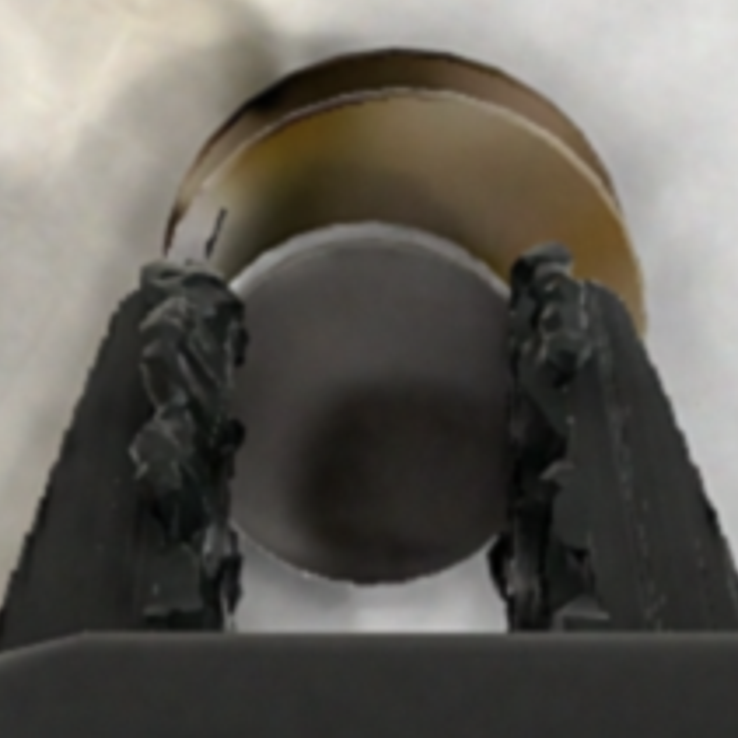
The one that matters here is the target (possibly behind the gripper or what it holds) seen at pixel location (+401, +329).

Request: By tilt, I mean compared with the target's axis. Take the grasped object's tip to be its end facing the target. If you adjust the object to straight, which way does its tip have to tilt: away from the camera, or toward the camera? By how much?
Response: Toward the camera, 5 degrees
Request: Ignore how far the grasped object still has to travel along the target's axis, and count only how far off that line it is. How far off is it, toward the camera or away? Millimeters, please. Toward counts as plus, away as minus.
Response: -3 mm
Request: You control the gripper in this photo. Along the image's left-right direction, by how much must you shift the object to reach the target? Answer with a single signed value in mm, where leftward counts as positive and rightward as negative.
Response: -2 mm
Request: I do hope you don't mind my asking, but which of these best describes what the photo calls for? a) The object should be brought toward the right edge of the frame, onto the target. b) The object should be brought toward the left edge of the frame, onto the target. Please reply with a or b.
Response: a
